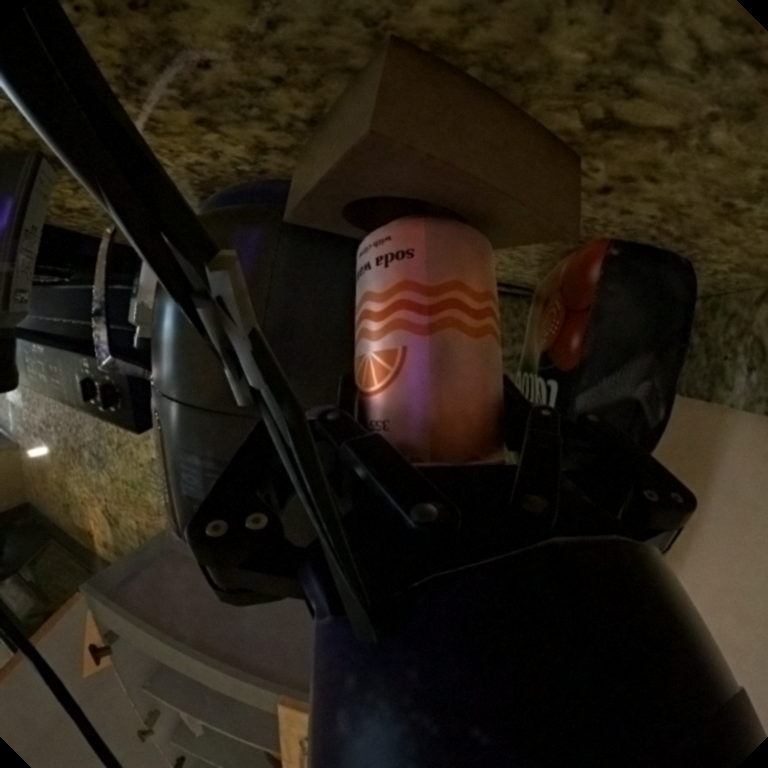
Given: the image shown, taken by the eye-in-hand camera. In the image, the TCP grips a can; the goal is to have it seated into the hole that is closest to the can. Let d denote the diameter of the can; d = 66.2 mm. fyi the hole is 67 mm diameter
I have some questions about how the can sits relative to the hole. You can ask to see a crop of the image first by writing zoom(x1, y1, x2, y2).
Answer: zoom(320, 120, 680, 480)
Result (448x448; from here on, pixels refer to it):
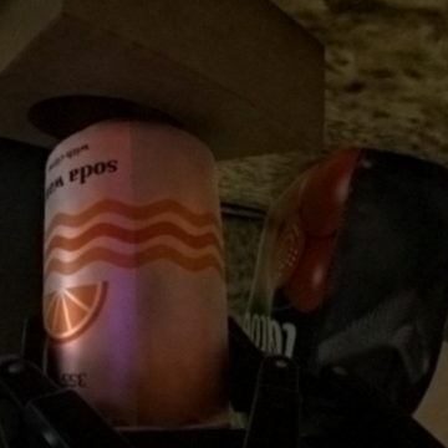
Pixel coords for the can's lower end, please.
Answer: (129, 147)
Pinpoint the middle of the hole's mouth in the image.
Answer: (108, 128)
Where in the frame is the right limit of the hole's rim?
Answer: (189, 142)
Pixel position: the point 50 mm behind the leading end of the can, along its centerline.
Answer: (134, 266)
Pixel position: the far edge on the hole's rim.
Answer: (107, 150)
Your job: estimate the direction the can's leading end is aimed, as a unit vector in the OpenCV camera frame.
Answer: [0.00, -0.99, 0.11]
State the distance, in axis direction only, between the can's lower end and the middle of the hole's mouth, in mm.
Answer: 7.0 mm
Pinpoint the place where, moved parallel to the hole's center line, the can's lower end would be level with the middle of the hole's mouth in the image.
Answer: (132, 131)
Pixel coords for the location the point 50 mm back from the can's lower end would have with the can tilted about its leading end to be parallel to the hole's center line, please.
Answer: (111, 268)
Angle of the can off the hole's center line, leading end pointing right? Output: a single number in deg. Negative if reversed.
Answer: -9
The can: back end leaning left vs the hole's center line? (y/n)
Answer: No
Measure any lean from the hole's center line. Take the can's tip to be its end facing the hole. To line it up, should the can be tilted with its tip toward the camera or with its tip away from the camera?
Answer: Tilt it 13° with its tip toward the camera.
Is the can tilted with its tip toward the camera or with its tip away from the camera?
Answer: It's tilted 13° with its tip away from the camera.
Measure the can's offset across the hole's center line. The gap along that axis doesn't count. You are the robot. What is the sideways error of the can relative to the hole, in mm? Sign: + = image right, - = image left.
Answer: +9.5 mm
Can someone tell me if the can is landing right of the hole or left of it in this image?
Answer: It's landing right of it.
